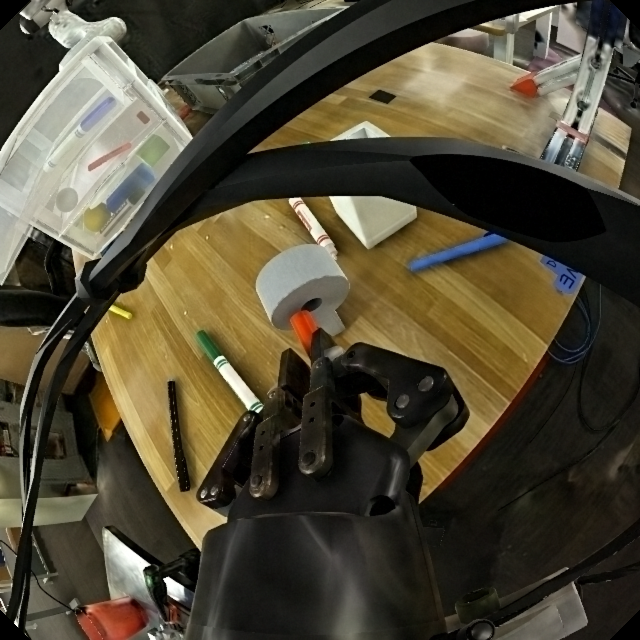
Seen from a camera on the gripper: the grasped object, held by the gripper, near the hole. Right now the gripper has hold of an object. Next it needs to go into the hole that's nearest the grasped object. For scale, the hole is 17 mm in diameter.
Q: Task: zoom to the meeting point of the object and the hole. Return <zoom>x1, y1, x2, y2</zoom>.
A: <zoom>220, 260, 320, 360</zoom>
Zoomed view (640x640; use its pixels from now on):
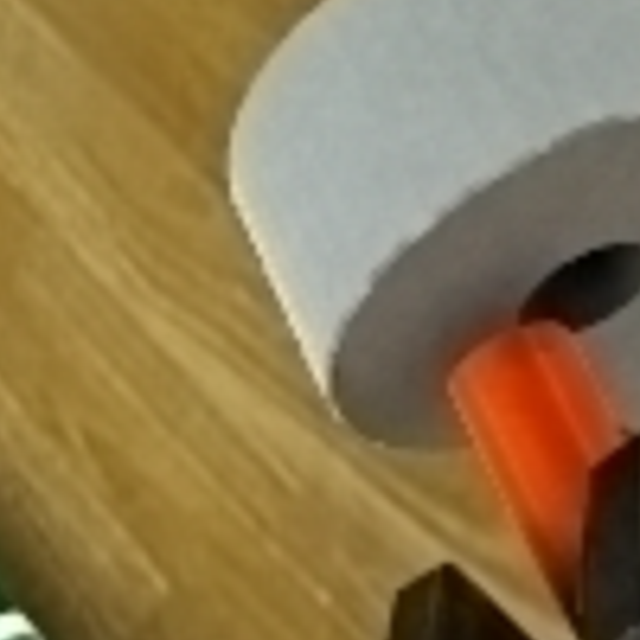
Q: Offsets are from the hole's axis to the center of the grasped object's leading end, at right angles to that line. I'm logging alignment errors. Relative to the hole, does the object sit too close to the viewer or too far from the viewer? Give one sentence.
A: It sits too close to the viewer.
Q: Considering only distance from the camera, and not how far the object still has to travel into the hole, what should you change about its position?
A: Move it farther from the camera
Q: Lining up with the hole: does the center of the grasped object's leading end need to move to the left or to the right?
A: Right
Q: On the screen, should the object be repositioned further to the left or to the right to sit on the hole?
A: It should be repositioned further to the right.
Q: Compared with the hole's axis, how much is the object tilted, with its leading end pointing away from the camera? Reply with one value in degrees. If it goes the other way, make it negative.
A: -4
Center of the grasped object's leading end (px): (507, 358)
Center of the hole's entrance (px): (587, 291)
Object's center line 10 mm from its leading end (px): (547, 435)
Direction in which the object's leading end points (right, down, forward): [-0.45, -0.83, 0.34]
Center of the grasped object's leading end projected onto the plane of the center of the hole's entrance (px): (488, 321)
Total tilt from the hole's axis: 4°
